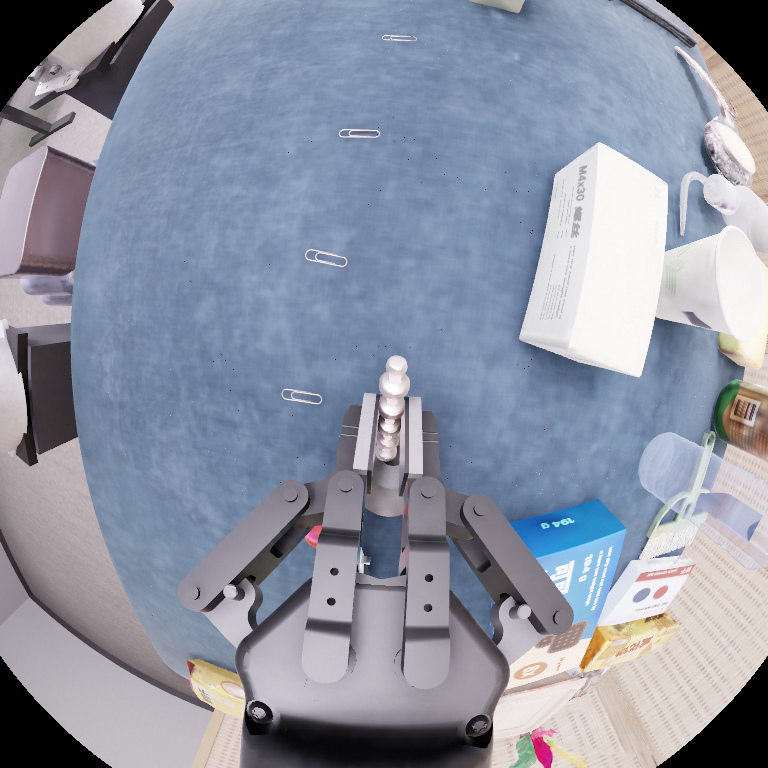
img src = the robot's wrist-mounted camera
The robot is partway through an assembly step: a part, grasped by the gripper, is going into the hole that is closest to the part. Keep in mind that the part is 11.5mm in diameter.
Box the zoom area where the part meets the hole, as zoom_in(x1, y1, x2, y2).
zoom_in(320, 370, 440, 490)
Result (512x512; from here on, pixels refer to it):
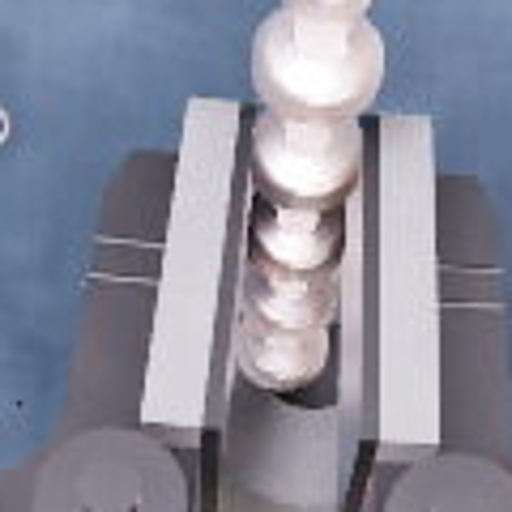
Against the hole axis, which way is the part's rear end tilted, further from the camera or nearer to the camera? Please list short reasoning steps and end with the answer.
Leading end at [280, 351]
50 mm back along its center line: [305, 152]
If it were straight, that would be at [308, 71]
The difference has a component of 72.8 px nearer to the camera
At about 7.25 px/mm, that's 72.8 / 7.25 = 10.0 mm
Its rear end leans asin(10.0 / 50) = 12° that way, so its leading end points further from the camera
Final answer: nearer
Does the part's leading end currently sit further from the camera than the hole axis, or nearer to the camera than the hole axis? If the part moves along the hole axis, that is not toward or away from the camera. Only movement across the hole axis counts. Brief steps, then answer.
Leading end at [280, 351], hole at [312, 362]
Gap along the axis ≈ 4.2 mm
Pushed straight in, it lands at [279, 369]
Its miss has a component of 10.5 px nearer to the camera
Scale that way ≈ 6.32 px/mm
Offset = 10.5 / 6.32 = 1.7 mm
Final answer: nearer
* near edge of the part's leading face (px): [275, 392]
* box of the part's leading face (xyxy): [236, 310, 325, 392]
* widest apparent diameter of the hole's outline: 110 px
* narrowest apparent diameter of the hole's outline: 90 px
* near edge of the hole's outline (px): [307, 409]
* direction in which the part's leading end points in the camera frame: [-0.04, 0.57, 0.82]
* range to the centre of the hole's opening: 18.3 cm
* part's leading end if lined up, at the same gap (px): [314, 344]
